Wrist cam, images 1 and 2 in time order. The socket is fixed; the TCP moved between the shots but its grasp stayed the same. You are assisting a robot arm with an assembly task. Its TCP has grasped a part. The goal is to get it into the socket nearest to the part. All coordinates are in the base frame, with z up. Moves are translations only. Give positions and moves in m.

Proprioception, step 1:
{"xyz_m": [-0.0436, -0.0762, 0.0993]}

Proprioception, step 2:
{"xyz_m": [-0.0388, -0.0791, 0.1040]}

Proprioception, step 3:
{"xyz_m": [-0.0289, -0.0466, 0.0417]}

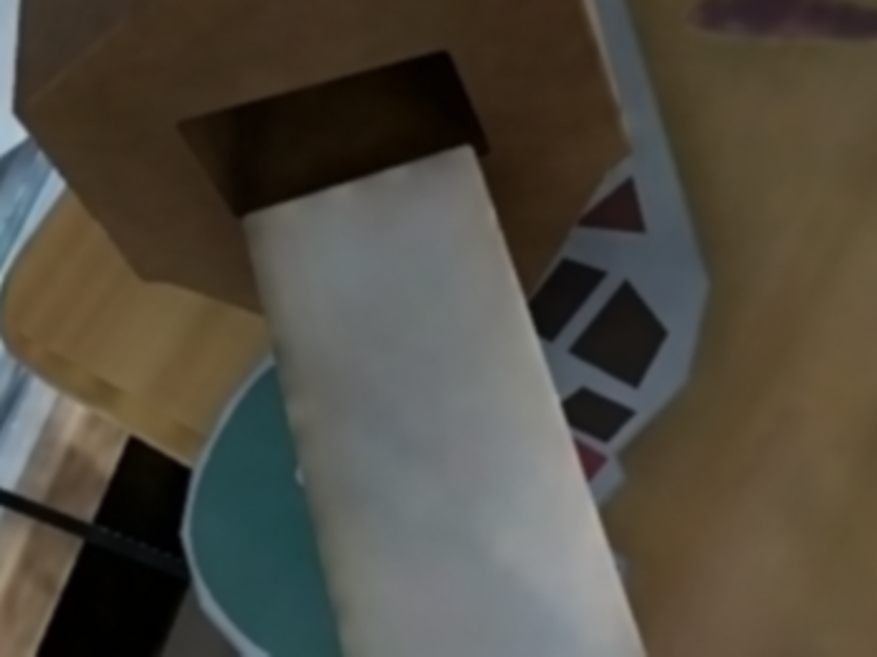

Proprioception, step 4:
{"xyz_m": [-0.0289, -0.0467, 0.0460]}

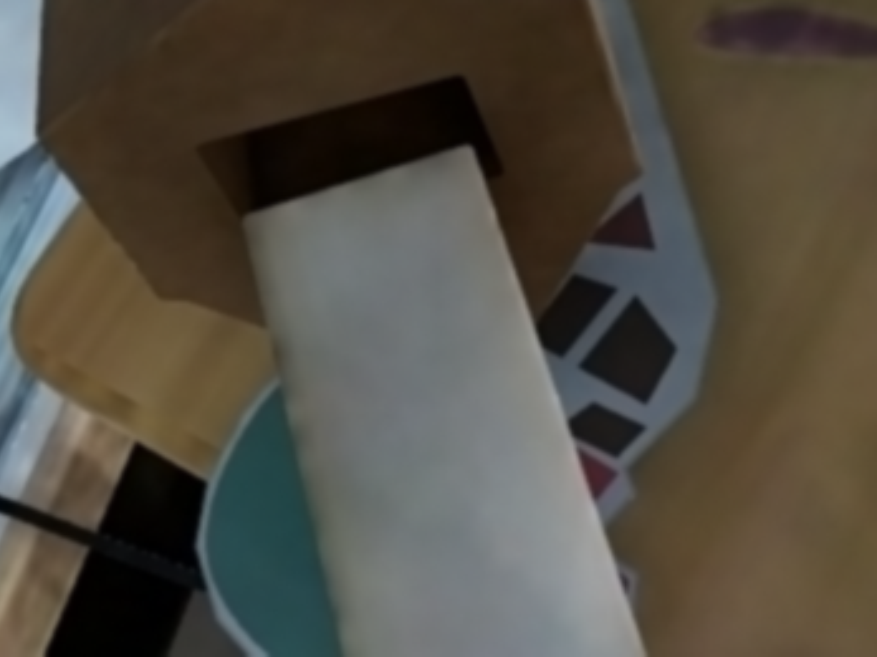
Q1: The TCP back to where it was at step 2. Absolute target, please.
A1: [-0.0388, -0.0791, 0.1040]
